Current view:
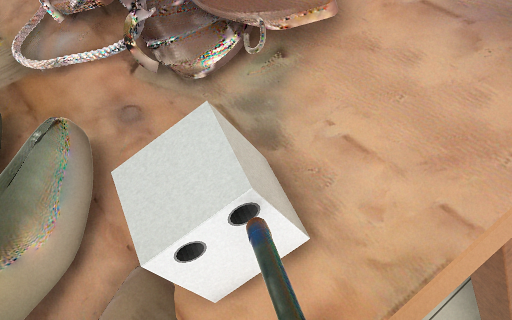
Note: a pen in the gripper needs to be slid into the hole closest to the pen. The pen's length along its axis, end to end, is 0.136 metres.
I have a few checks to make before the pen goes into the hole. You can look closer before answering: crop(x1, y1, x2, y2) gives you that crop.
crop(180, 150, 320, 290)
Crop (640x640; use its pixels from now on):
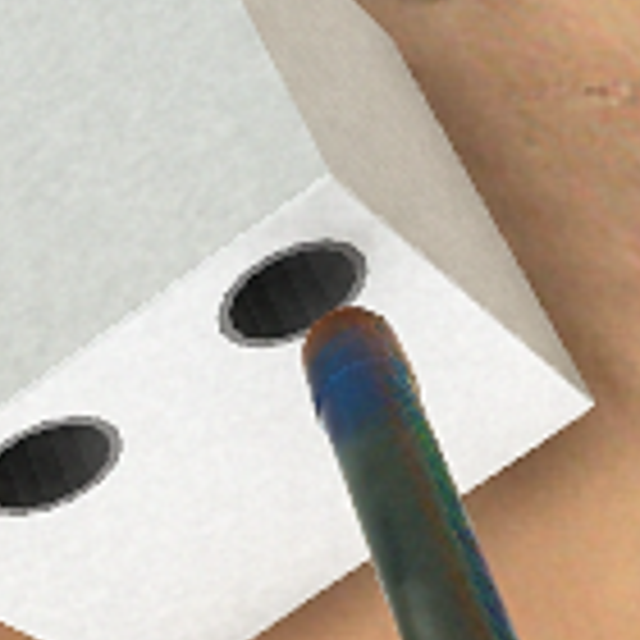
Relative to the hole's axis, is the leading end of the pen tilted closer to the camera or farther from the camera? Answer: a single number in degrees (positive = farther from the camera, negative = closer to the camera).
18
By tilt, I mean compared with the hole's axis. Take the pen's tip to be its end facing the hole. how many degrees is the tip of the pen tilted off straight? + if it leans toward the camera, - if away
-18°
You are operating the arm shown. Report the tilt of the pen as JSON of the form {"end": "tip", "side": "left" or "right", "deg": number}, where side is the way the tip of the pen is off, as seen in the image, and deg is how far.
{"end": "tip", "side": "right", "deg": 3}
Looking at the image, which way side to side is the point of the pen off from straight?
Right
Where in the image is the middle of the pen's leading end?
(343, 335)
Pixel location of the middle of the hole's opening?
(292, 294)
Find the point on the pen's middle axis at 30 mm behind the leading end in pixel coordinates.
(435, 574)
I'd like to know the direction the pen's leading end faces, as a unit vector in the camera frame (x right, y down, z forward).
[-0.23, -0.50, 0.83]
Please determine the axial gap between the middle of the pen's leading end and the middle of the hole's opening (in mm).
8 mm
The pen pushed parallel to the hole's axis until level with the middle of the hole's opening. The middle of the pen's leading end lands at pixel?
(310, 269)
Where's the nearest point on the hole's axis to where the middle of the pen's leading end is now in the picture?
(325, 361)
